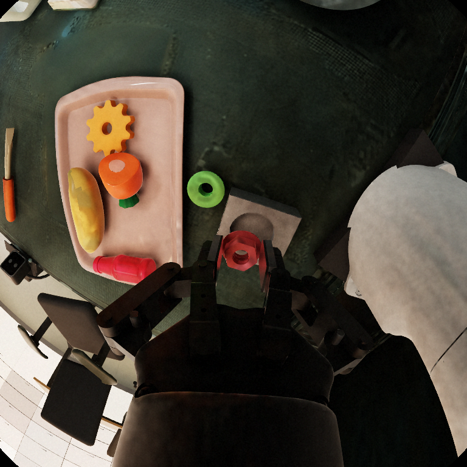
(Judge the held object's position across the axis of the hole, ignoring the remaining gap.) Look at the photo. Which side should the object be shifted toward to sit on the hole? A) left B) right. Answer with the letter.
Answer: B

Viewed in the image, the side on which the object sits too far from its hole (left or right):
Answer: Left

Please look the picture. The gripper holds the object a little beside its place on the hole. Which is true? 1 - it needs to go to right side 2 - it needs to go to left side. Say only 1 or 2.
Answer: 1

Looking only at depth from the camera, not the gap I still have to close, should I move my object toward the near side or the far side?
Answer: Toward the near side.

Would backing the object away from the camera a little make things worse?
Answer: Yes
